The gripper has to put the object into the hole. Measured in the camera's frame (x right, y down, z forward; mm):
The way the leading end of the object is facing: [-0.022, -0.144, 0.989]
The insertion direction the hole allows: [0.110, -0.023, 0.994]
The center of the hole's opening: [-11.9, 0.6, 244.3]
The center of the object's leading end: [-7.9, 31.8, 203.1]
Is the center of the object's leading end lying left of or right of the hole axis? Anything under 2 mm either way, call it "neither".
Right
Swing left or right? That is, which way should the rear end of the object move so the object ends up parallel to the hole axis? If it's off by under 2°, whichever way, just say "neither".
Left
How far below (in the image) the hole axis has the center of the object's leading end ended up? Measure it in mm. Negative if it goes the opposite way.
+30.2
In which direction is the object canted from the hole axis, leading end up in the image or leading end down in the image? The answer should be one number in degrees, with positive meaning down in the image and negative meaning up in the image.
-7
